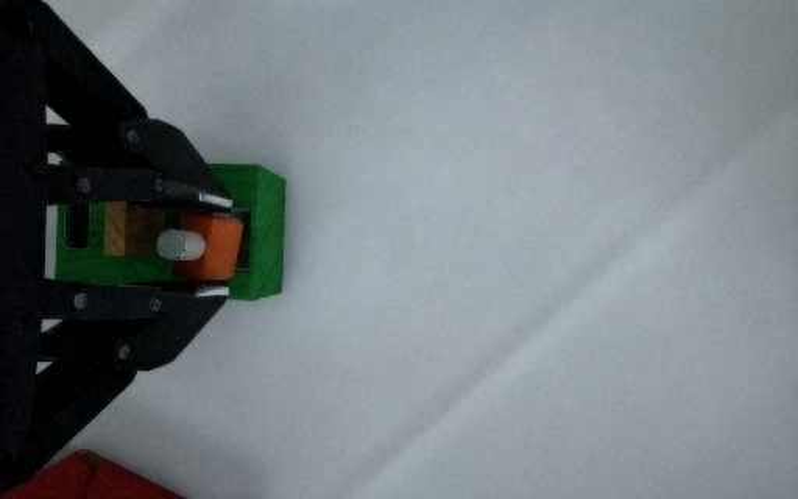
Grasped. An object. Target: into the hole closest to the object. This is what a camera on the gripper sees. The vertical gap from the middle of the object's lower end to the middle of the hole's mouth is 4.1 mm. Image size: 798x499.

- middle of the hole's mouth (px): [229, 238]
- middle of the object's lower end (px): [223, 247]
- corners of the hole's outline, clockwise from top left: [210, 206], [249, 207], [247, 271], [208, 270]
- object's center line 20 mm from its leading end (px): [197, 246]
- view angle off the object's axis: 26°

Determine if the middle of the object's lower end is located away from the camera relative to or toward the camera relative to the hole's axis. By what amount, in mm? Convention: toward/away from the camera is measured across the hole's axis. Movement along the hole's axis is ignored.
0 mm

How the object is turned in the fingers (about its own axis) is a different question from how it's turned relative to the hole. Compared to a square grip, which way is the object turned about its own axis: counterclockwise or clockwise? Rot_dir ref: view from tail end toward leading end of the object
clockwise

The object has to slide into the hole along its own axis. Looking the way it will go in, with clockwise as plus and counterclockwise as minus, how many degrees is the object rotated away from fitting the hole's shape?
+10°

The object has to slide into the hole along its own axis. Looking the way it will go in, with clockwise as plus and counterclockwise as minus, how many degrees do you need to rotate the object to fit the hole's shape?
-10°
